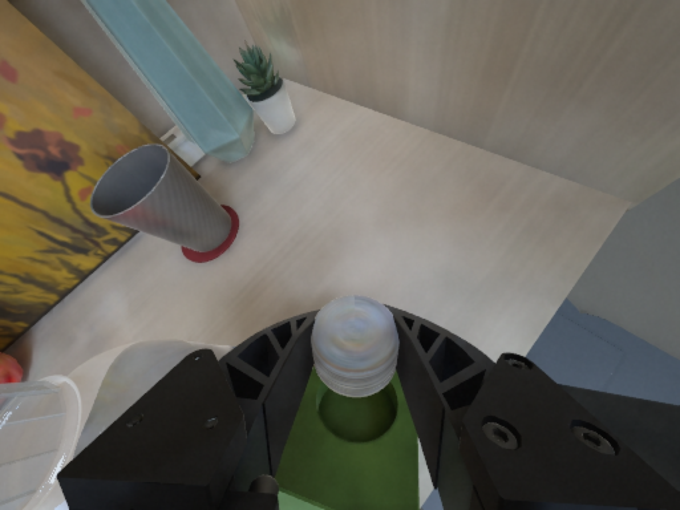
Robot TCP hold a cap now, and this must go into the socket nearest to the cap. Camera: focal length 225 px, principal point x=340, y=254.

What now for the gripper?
Tilt the cap's back end 17 deg farther from the camera, pivoting on its leading end. Then slide it straight in.
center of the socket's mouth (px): x=356, y=396
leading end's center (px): x=354, y=351
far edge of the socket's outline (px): x=355, y=363
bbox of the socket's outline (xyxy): [316, 363, 398, 442]
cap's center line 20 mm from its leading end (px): x=354, y=328
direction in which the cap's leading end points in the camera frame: [0.05, 0.77, 0.64]
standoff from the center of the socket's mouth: 33.3 mm
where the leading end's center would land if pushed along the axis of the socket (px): x=355, y=397
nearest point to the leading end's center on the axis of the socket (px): x=355, y=350
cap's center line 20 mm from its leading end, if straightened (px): x=354, y=318
